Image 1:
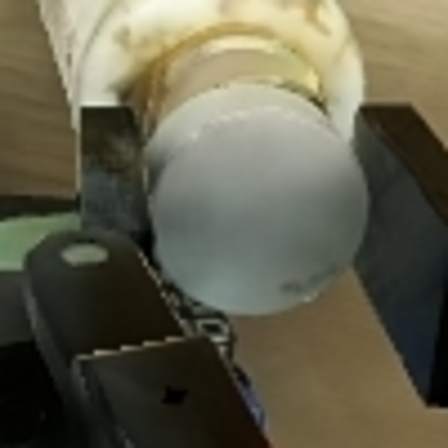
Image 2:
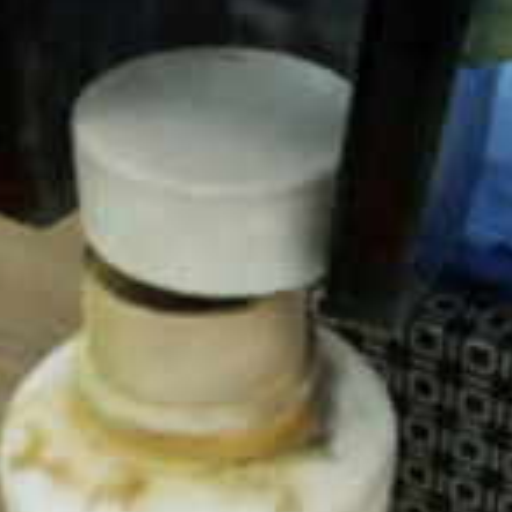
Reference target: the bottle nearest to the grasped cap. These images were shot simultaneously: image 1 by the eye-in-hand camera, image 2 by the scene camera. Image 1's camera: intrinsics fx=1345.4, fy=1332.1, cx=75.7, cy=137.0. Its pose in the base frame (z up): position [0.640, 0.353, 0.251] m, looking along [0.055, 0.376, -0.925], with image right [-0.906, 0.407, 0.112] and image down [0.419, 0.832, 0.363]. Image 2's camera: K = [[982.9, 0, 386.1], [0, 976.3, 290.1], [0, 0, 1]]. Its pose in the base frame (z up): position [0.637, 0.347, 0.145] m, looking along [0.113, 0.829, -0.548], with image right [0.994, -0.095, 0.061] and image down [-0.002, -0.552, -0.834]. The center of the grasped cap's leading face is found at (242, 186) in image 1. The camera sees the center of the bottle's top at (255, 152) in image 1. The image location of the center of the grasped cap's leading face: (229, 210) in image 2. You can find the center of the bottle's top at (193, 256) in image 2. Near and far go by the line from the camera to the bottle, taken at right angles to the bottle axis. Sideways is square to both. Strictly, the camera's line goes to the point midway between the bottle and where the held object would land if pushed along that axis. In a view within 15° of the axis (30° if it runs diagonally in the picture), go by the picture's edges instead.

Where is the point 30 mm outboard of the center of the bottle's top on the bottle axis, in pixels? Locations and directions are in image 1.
(321, 255)
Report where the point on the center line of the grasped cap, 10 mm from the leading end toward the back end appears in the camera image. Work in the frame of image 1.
(257, 213)
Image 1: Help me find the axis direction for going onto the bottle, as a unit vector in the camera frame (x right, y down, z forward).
[-0.11, -0.36, 0.93]
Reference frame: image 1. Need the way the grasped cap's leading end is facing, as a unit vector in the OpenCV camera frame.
[-0.06, -0.30, 0.95]
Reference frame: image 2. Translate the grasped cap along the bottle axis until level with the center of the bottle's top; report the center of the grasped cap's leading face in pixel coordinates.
(231, 248)
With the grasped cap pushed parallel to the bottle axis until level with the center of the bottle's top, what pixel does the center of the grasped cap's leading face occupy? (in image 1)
(234, 173)
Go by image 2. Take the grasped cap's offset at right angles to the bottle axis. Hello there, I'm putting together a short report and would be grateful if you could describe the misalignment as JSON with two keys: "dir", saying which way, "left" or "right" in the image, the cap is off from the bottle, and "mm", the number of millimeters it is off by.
{"dir": "right", "mm": 4}
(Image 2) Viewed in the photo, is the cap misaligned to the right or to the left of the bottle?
Right
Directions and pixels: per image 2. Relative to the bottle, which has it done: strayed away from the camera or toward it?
away
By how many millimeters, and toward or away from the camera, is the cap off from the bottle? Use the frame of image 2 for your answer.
1 mm away from the camera.
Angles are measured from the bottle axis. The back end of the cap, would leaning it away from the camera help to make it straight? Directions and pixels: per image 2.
Yes
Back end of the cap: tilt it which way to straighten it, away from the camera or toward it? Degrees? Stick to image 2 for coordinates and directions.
Away from the camera, 5°
